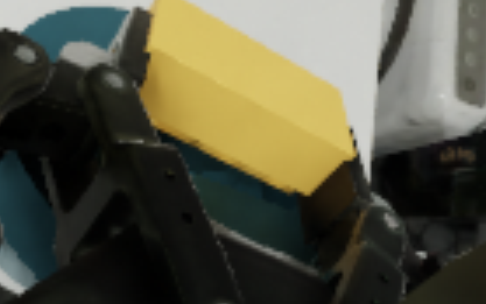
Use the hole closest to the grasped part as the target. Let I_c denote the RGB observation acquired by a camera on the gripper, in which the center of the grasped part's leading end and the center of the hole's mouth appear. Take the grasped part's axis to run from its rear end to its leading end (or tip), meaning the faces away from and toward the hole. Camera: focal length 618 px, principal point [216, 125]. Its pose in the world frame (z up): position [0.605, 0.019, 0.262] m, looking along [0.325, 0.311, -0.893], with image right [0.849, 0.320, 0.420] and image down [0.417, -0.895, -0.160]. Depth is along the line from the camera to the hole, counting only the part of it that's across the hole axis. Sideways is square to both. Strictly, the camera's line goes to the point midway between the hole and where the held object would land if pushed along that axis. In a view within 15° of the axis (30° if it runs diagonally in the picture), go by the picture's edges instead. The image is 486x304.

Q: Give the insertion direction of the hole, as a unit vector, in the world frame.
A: [0.00, -0.60, -0.80]

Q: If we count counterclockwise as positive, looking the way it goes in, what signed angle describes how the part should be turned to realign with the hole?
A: 6.1°

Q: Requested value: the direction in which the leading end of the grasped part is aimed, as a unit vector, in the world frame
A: [-0.01, -0.59, -0.81]

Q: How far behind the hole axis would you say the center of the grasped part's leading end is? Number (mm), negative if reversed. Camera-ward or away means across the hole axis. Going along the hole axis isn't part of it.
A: -1.6

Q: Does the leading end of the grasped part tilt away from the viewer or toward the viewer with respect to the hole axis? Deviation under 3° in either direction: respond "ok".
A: ok

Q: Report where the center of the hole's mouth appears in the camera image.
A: [202, 139]

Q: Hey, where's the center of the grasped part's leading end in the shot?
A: [211, 126]

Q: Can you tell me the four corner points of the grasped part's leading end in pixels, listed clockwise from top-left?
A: [130, 56], [288, 140], [294, 197], [116, 109]

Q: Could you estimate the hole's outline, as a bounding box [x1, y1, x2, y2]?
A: [101, 65, 296, 212]

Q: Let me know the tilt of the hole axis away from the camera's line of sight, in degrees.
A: 56.3

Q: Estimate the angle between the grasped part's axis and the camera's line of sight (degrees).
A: 57.3

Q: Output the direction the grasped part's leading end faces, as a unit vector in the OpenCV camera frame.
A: [-0.53, 0.65, 0.54]

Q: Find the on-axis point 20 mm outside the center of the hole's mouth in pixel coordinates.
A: [238, 94]

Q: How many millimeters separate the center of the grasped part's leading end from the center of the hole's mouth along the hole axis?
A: 6.7 mm

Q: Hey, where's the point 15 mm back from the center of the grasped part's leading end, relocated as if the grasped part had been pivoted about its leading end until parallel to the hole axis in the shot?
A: [239, 91]

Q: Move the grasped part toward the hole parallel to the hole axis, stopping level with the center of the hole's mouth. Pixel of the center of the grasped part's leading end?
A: [200, 140]
